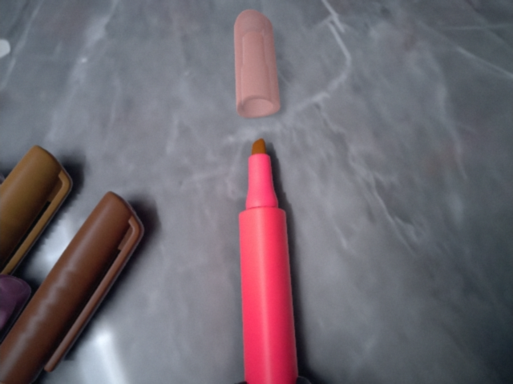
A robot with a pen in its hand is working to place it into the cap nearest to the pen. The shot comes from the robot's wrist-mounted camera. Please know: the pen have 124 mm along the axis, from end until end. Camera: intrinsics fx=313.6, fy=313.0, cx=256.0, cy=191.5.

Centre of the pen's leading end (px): (259, 138)
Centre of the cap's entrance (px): (257, 107)
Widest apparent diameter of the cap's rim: 30 px
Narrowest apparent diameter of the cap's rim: 16 px
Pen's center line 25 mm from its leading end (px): (263, 207)
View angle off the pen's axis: 64.5 degrees
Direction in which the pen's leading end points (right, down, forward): [-0.05, -0.96, 0.27]
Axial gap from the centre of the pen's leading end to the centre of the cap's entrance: 1.08 cm
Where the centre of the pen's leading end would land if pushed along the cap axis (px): (257, 110)
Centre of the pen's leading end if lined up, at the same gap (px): (259, 135)

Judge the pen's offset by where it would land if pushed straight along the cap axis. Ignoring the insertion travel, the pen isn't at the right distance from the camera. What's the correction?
Bring it closer to the camera.

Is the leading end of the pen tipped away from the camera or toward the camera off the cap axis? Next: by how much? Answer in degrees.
0.5 degrees away
